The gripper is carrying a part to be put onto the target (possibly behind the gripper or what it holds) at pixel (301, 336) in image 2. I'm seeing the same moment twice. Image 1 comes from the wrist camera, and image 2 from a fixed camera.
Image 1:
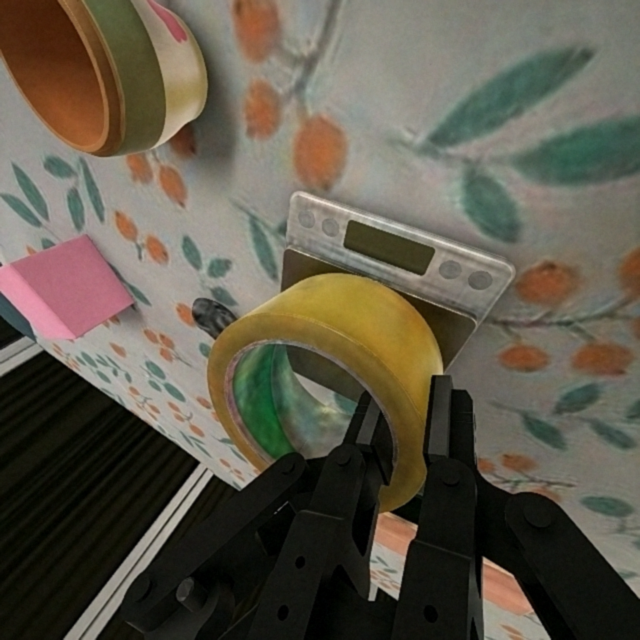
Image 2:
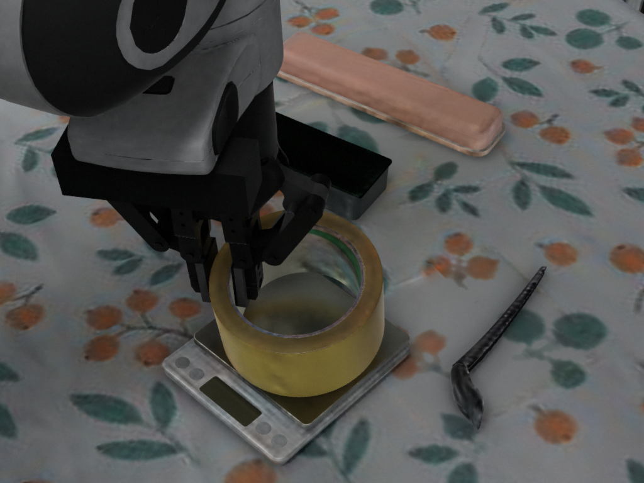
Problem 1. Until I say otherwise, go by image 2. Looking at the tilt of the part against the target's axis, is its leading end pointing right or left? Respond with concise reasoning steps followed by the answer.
Leading end at (302, 323)
50 mm back along its center line: (295, 279)
If it were straight, that would be at (304, 267)
The difference has a component of 8.5 px left
At about 1.7 px/mm, that's 8.5 / 1.7 = 5.0 mm
Its tail end leans asin(5.0 / 50) = 6° that way, so its leading end points right
=> right
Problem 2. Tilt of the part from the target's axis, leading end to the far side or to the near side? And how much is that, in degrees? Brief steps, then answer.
If it were straight, the part would be seen about 41° from end-on
It's seen about 31° from end-on
Its tail end leans 41 - 31 = 10° to the near side, so its leading end points to the far side
=> far side, 10°
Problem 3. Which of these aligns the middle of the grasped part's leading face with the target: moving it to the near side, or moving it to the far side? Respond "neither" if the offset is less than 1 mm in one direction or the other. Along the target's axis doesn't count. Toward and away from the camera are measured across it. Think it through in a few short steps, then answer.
Image 2: leading end at (302, 323), target at (301, 336)
Image 1: leading end at (345, 361), target at (352, 347)
Let g be the gap along the axis, d the offset away from image 2's camera, and s the offset to the right in image 2
s ≈ 0.2 mm
In image 2 it looks 7.7 mm out along the axis: 0.65 g + 0.76 d = 7.7
In image 1 it looks 0.2 mm across the axis (right is positive): 0.75 d - 0.66 s = 0.2
Solving: g = 11.3 mm, d = 0.4 mm
=> neither
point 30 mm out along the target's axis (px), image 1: (332, 384)
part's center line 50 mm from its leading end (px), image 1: (303, 421)
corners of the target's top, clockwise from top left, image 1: (282, 243), (483, 321), (405, 427), (274, 363)
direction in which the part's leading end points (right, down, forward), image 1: [0.42, -0.40, 0.81]
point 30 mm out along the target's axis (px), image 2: (303, 304)
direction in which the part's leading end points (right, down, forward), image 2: [0.06, 0.58, 0.81]
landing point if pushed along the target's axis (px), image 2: (302, 335)
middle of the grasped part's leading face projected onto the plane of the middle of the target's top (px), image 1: (352, 348)
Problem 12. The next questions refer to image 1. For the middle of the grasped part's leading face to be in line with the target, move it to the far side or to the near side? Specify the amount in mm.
near side, 0.5 mm
